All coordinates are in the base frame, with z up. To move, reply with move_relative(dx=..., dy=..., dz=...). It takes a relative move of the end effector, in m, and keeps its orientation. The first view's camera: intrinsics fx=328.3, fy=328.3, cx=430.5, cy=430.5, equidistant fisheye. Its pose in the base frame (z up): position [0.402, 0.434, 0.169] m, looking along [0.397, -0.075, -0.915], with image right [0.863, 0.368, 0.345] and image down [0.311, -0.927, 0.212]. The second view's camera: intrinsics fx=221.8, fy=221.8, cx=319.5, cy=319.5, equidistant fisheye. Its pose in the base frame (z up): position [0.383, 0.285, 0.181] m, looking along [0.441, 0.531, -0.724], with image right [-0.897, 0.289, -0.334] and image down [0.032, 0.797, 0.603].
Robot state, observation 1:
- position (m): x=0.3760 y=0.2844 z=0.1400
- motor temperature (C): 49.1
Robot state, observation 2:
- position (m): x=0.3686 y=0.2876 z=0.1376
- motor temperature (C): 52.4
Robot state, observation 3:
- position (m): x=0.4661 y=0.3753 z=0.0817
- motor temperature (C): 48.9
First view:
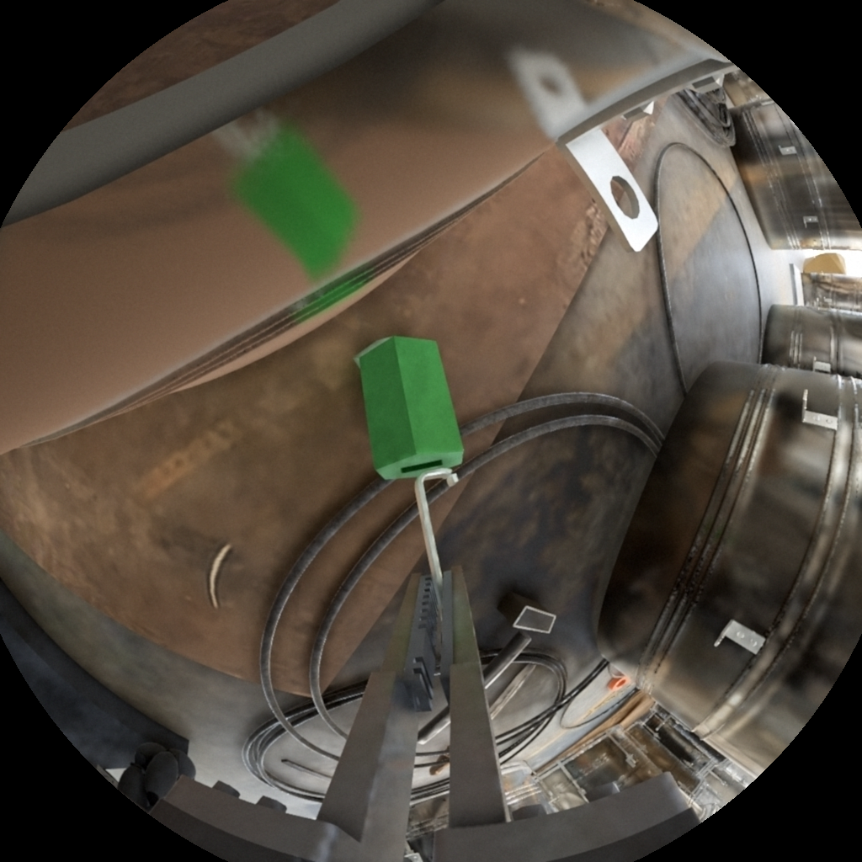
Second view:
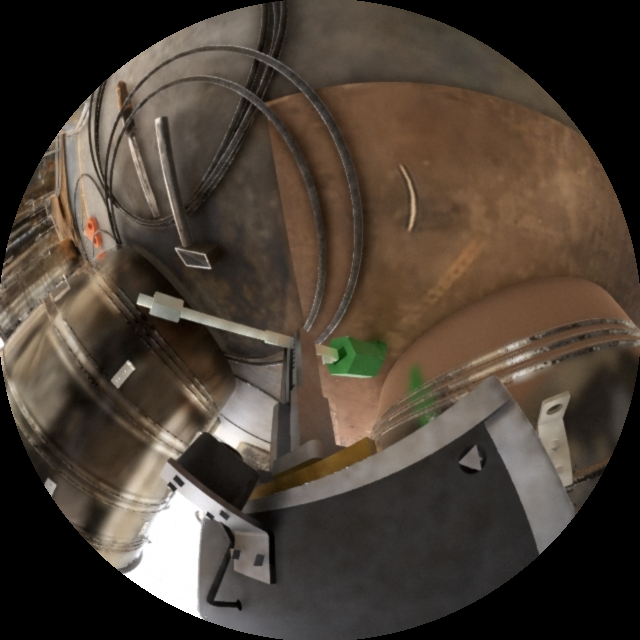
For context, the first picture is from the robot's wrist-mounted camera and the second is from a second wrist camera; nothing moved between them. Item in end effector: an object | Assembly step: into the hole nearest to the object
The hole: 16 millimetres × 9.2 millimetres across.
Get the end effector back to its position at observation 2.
move_relative(dx=-0.0975, dy=-0.0877, dz=0.0559)
